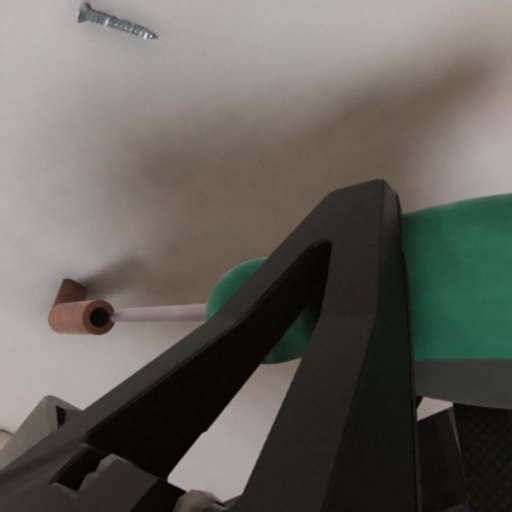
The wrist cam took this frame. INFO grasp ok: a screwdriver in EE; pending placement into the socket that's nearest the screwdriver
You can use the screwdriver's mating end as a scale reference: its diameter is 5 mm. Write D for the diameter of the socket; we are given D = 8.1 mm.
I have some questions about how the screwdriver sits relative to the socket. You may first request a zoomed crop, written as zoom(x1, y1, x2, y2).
zoom(70, 280, 170, 380)
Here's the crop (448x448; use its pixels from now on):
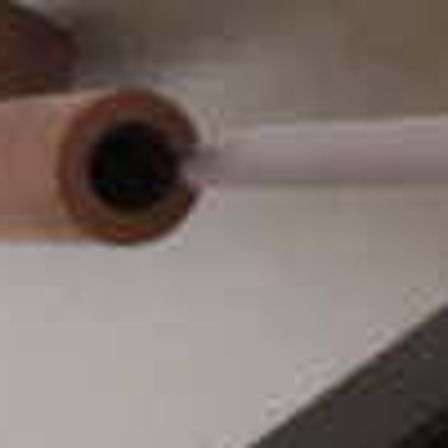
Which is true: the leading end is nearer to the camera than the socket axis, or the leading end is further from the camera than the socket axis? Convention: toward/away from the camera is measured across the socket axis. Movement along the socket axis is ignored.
Nearer
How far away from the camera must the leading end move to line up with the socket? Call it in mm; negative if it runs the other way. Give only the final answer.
1.9
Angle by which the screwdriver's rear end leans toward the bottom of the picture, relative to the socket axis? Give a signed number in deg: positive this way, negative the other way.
0
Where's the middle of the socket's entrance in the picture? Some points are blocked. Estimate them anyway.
(132, 167)
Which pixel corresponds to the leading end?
(179, 161)
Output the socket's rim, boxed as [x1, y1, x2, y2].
[89, 123, 174, 212]
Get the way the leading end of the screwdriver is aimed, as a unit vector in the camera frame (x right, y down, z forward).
[-0.64, 0.11, 0.76]
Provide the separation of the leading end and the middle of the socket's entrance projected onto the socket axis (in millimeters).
14.1 mm
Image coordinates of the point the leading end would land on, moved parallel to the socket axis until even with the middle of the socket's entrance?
(111, 163)
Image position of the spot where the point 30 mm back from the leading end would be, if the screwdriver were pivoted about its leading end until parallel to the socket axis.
(350, 154)
